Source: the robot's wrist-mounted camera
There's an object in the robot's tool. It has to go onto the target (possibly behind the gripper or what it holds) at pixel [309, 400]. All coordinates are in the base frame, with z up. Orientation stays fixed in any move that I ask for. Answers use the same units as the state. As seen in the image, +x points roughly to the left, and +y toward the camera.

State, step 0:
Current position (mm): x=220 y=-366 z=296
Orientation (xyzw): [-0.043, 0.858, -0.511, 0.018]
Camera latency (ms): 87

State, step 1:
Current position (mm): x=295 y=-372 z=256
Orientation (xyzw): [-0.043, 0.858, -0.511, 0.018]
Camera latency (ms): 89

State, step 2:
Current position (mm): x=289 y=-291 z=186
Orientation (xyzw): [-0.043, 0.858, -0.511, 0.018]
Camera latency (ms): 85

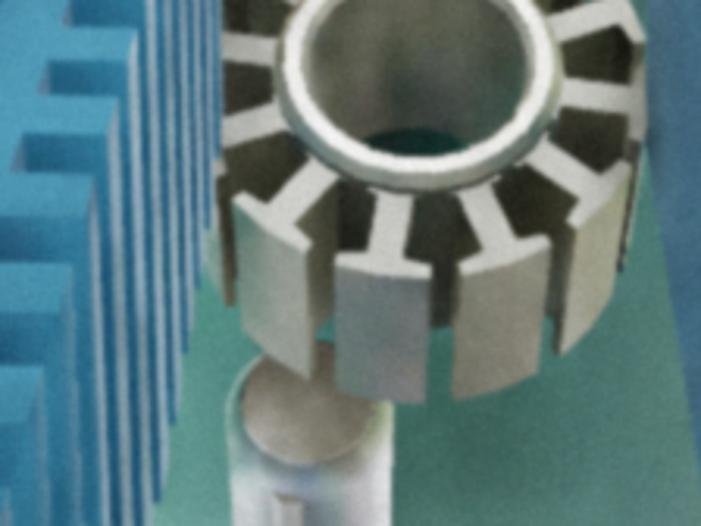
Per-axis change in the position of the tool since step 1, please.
x=-6 y=81 z=-70

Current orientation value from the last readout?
[-0.043, 0.858, -0.511, 0.018]

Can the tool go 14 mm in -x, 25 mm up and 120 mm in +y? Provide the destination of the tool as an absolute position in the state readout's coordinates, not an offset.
x=275 y=-171 z=211

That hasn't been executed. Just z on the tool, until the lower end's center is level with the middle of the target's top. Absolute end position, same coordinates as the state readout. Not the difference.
x=289 y=-291 z=175
